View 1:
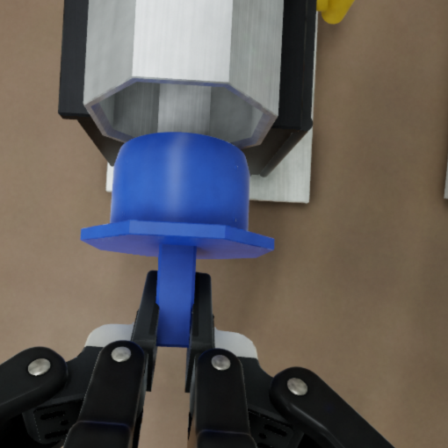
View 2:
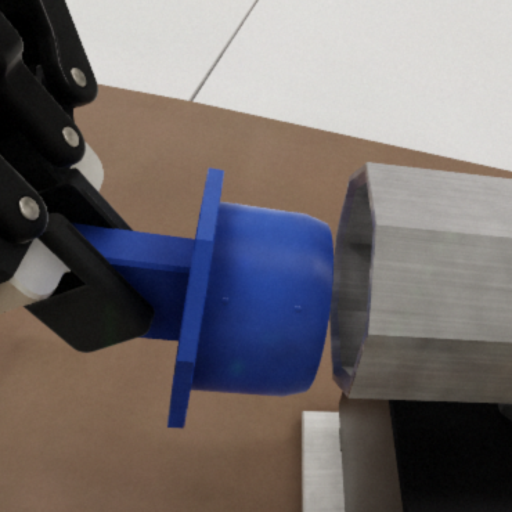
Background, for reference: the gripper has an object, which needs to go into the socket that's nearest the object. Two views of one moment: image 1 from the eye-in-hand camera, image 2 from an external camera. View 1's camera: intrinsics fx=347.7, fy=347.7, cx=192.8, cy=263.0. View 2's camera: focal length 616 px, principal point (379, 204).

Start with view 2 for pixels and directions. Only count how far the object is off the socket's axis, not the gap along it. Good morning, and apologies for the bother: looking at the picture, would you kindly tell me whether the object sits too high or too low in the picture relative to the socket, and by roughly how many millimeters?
Too low, by 8 mm

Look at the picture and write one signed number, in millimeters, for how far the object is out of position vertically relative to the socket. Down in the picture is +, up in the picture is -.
+8 mm

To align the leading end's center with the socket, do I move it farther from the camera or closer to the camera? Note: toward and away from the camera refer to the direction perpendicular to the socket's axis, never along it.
Closer

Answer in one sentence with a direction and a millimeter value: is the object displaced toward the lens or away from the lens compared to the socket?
It is displaced 8 mm away from the lens.

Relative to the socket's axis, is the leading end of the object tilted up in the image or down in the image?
Down

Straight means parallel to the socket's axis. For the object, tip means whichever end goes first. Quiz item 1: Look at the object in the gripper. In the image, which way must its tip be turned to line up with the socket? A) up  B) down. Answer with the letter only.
A

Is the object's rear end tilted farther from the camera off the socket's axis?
No

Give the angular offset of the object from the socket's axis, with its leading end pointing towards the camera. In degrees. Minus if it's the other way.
-3
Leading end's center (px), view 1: (182, 160)
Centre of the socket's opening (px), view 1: (181, 127)
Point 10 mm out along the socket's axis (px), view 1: (180, 157)
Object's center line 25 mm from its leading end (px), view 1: (179, 227)
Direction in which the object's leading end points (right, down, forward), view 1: [0.05, -1.00, 0.08]
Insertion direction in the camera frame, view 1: [0.05, -1.00, 0.01]
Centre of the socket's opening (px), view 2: (348, 276)
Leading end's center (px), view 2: (314, 305)
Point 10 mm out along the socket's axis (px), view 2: (310, 273)
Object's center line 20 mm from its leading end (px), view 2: (240, 297)
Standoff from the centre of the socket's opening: 7 mm
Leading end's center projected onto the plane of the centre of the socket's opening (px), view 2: (341, 307)
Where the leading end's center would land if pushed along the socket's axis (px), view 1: (184, 139)
